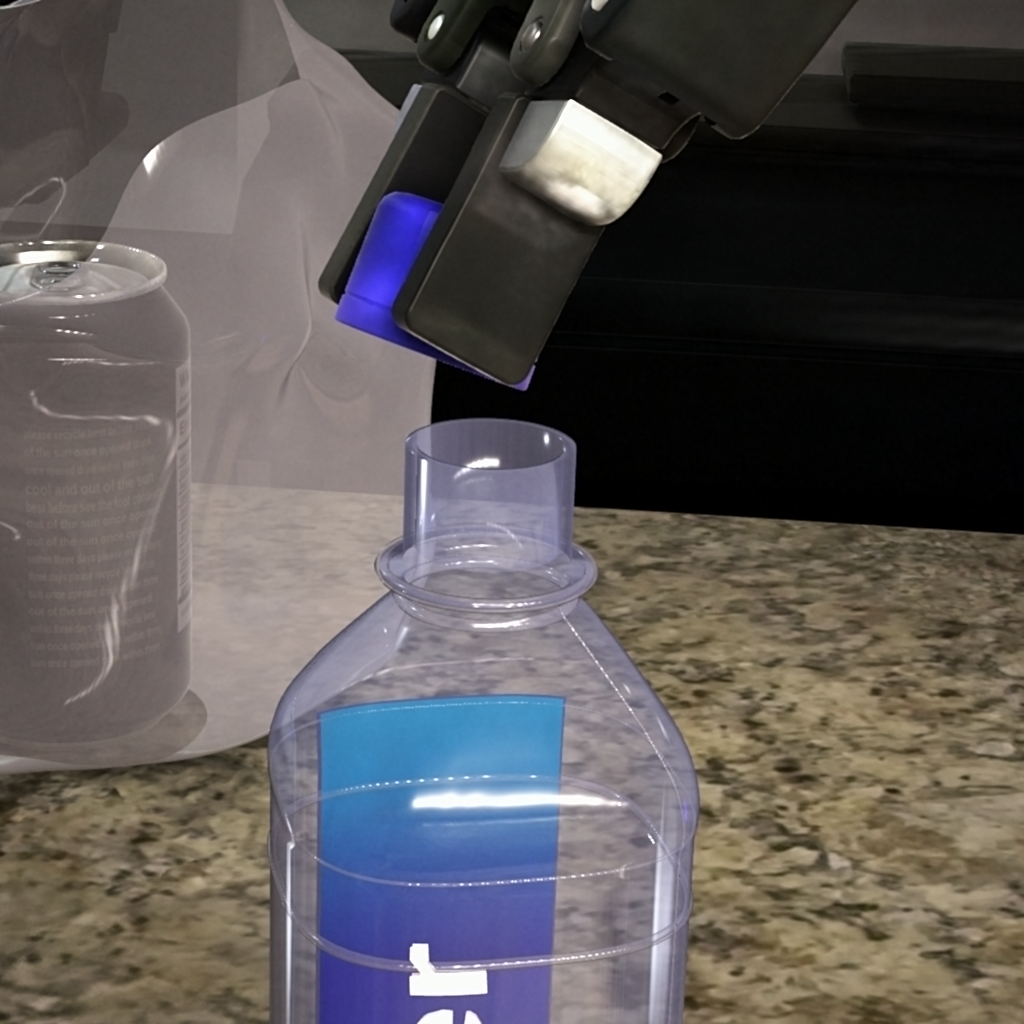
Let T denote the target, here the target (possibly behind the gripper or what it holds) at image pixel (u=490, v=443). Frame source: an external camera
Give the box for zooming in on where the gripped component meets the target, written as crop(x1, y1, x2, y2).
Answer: crop(260, 110, 710, 560)
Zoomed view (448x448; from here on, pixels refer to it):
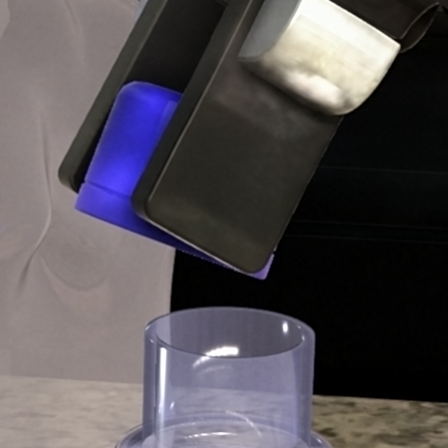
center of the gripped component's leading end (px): (169, 244)
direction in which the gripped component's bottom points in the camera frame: [-0.35, 0.94, 0.06]
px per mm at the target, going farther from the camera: 2.2
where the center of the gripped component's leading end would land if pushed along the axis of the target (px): (167, 301)
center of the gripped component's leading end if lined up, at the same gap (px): (231, 273)
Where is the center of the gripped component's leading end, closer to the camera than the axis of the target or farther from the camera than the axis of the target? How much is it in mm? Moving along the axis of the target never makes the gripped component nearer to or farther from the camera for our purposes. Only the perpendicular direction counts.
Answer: 13.6 mm farther
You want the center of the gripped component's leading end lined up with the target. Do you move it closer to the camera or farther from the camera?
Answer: closer
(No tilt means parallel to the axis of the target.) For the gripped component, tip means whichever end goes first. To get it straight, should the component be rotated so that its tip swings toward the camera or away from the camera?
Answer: Away from the camera
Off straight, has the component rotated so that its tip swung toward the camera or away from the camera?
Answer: Toward the camera
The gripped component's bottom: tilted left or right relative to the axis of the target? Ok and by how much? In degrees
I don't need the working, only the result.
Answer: 19° left
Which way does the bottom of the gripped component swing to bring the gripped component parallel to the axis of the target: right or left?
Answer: right
